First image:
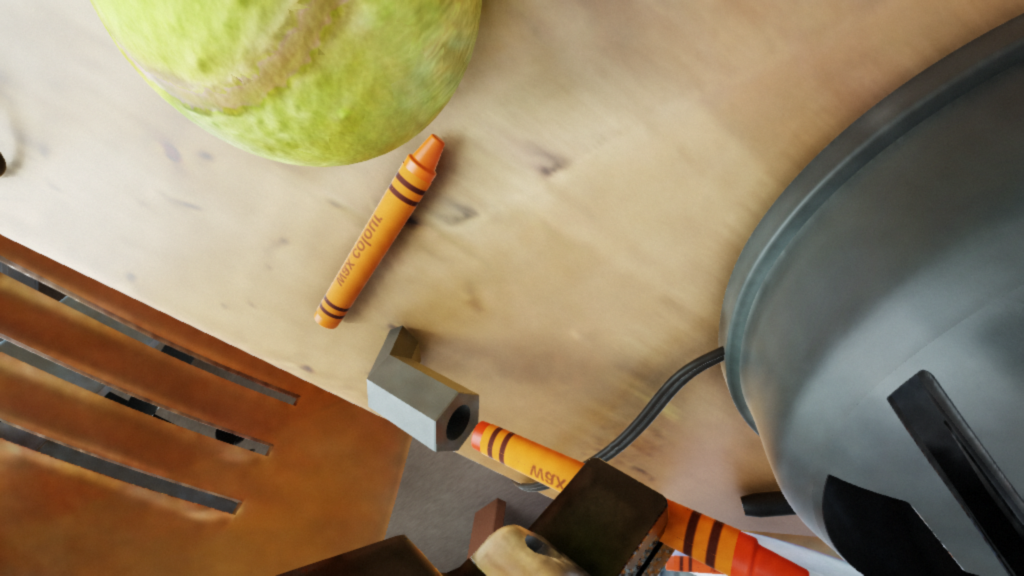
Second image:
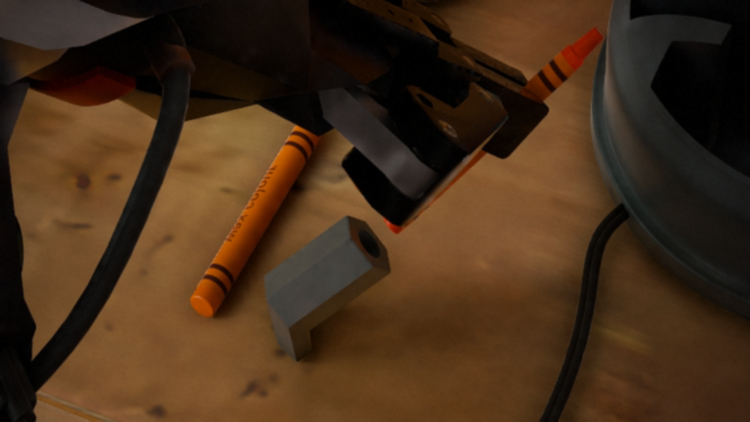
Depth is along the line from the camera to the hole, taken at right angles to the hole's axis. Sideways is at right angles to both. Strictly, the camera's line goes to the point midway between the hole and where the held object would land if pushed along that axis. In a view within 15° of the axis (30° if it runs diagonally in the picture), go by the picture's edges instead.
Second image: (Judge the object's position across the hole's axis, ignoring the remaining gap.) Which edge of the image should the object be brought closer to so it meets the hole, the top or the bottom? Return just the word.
bottom
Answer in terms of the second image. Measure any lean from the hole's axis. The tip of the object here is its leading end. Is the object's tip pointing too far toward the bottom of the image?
Yes
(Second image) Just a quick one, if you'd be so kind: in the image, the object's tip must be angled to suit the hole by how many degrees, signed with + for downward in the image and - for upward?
-6°
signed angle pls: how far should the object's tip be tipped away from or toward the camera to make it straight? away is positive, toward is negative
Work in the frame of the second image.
+6°
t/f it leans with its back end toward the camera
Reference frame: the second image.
false
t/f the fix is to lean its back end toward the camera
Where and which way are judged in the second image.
true
